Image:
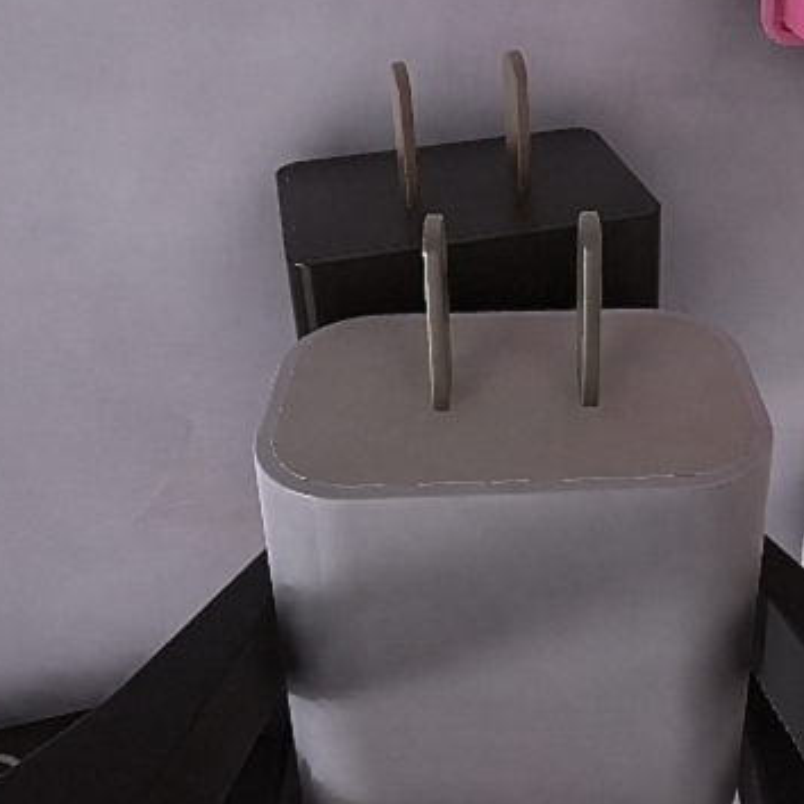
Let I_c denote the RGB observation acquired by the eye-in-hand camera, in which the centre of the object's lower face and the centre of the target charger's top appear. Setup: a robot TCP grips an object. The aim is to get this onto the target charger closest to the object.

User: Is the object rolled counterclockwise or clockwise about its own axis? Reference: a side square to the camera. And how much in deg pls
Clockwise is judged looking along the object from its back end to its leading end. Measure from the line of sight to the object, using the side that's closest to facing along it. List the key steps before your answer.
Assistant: Across its leading end, its midline runs from (351, 485) to (676, 475)
Square to the camera, that would run from (351, 487) to (676, 474)
So it's rolled about 1° clockwise
Answer: 1° clockwise
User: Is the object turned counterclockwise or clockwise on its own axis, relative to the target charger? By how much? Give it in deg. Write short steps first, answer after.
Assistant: Across its leading end, its midline runs from (351, 485) to (676, 475)
Matched to the target charger, that would run from (351, 487) to (676, 473)
So it's rolled about 1° clockwise
Answer: 1° clockwise
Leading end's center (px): (515, 480)
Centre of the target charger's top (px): (496, 441)
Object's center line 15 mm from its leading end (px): (518, 581)
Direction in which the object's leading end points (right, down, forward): [-0.05, -0.42, 0.91]
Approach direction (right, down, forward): [-0.26, -0.42, 0.87]
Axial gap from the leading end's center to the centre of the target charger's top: 7.6 mm
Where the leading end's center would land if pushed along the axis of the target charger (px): (499, 438)
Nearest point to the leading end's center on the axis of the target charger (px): (512, 482)
